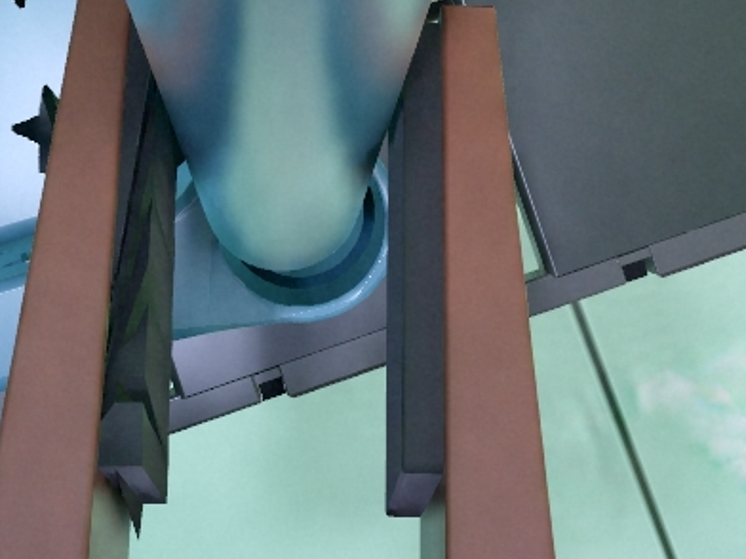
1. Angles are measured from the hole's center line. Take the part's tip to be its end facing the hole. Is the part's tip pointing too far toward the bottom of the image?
Yes
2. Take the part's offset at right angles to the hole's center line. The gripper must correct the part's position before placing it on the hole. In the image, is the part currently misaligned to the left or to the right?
To the left
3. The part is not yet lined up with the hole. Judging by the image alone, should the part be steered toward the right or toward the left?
Toward the right
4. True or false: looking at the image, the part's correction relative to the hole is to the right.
True
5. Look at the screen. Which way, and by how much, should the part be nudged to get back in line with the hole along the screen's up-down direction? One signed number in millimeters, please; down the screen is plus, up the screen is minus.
+3.5 mm
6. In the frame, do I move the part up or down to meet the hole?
down
